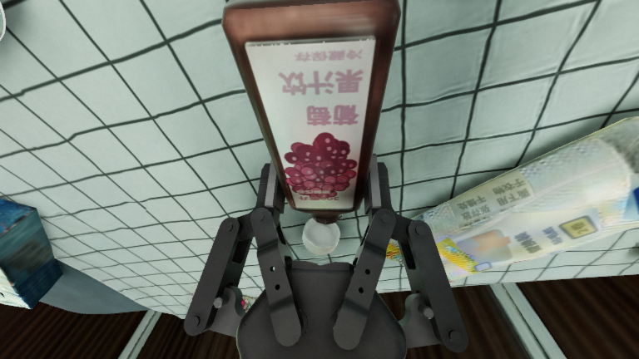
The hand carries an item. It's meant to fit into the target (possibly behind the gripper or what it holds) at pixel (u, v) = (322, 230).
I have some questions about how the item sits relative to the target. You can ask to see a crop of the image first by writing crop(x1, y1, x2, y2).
crop(230, 80, 410, 260)
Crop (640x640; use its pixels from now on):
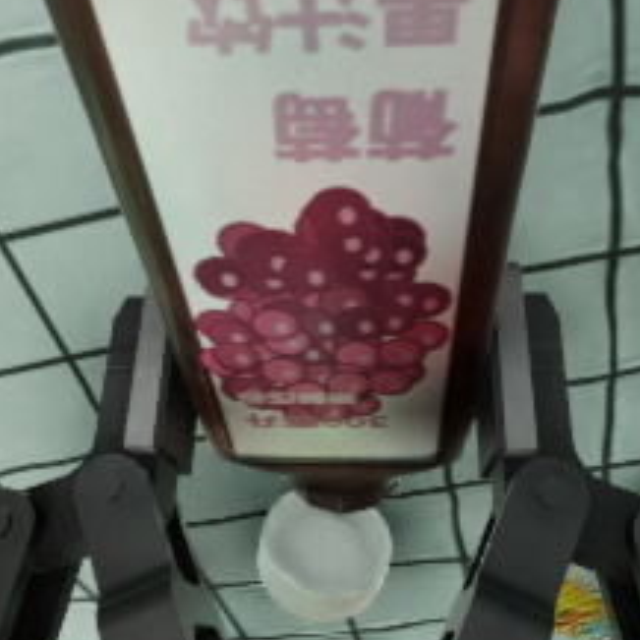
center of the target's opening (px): [327, 536]
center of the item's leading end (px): [343, 458]
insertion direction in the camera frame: [-0.16, 0.75, 0.64]
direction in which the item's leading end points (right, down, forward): [0.06, 0.60, 0.80]
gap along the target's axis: 29.9 mm
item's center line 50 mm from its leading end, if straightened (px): [385, 305]
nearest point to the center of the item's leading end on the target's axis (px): [347, 468]

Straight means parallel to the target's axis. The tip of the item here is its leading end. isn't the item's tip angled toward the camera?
no

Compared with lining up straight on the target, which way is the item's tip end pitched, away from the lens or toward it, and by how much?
Away from the lens, 16°

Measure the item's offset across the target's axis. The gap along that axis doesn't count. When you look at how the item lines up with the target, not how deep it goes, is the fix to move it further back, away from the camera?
No

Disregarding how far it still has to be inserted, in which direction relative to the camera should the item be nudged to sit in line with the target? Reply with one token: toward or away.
toward

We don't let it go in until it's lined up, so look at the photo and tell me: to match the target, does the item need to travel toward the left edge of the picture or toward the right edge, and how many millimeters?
Toward the right edge, 1.6 mm

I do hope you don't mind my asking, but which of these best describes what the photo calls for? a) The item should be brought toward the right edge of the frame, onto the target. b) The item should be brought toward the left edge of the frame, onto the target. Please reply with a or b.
a

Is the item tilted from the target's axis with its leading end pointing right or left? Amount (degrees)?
right, 9 degrees

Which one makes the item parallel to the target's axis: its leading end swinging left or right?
left
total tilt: 18 degrees
